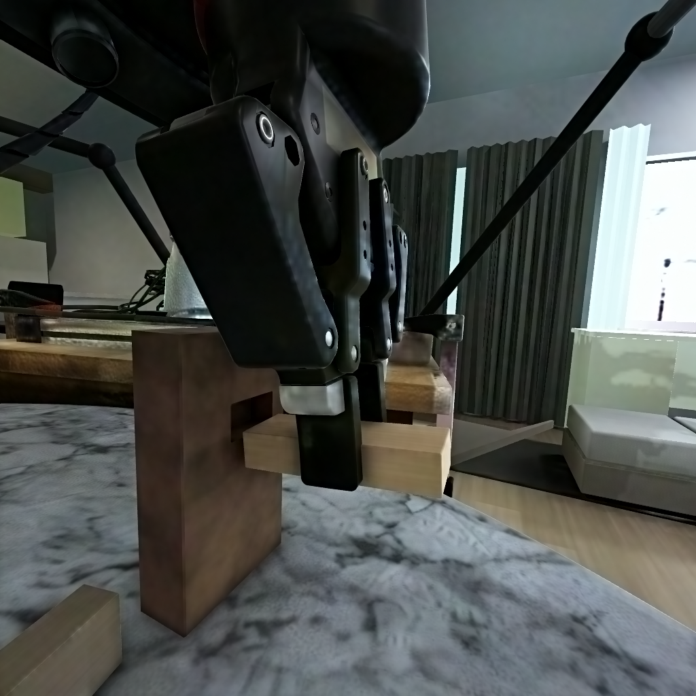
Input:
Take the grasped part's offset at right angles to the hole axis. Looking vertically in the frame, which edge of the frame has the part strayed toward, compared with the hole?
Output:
The bottom edge
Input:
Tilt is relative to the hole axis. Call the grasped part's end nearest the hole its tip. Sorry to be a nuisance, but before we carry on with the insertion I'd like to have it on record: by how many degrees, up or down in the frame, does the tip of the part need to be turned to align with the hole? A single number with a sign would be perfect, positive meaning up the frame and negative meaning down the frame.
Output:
+5°
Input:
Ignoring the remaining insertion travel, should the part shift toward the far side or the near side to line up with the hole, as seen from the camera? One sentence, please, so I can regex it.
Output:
It should shift toward the near side.
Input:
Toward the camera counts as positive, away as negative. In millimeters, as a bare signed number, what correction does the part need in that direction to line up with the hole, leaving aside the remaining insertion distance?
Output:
3
